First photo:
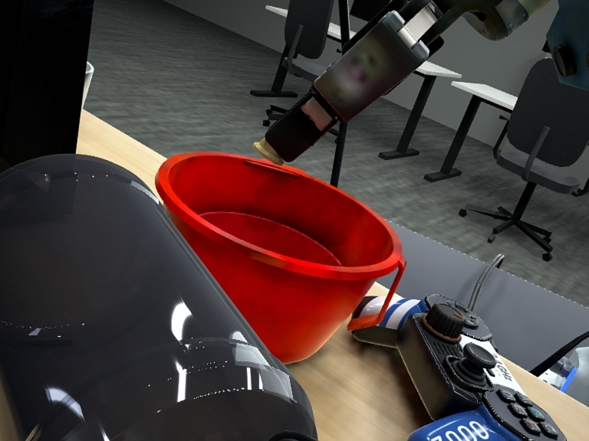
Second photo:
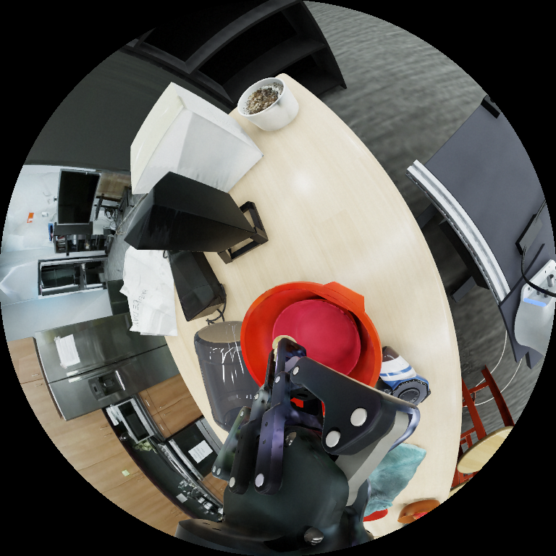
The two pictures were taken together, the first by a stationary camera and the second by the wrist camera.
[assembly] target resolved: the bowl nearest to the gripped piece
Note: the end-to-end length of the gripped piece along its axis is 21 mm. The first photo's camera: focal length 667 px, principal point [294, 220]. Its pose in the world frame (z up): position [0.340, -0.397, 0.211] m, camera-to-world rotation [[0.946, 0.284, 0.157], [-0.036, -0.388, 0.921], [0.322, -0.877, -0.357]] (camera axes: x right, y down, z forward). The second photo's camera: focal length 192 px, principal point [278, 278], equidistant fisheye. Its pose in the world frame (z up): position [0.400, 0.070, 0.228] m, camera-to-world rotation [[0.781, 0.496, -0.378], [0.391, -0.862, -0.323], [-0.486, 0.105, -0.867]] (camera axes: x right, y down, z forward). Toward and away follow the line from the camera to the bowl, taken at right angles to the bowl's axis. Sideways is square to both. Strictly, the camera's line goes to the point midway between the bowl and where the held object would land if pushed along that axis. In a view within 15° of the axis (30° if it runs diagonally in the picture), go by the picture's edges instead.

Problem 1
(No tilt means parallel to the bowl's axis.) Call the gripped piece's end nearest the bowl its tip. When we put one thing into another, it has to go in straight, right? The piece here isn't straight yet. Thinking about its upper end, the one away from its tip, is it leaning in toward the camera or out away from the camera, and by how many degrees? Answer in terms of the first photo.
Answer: Out away from the camera, 4.3 degrees.
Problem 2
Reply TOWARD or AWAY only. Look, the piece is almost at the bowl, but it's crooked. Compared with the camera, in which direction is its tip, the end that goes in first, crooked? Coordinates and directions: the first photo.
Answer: TOWARD
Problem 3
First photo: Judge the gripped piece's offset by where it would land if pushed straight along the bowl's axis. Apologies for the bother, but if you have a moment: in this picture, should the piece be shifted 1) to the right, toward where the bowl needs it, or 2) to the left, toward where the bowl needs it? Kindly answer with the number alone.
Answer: 1
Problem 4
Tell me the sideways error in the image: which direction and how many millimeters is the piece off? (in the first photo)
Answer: Left, 18 mm
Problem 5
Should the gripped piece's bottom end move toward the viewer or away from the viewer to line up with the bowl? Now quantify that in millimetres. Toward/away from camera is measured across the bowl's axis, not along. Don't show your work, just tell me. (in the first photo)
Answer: 15 mm toward
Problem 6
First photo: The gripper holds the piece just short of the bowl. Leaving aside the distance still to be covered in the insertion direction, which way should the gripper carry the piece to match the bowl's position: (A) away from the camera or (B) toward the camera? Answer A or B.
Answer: B
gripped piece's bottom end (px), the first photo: [267, 155]
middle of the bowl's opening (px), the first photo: [283, 204]
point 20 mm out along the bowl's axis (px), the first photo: [294, 173]
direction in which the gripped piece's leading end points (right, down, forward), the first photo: [-0.56, 0.78, 0.26]
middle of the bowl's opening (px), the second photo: [301, 359]
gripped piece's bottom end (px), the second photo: [285, 346]
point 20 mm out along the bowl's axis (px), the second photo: [292, 370]
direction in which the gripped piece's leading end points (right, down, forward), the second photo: [0.24, -0.20, 0.95]
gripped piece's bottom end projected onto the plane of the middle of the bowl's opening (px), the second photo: [295, 337]
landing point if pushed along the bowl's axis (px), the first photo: [256, 186]
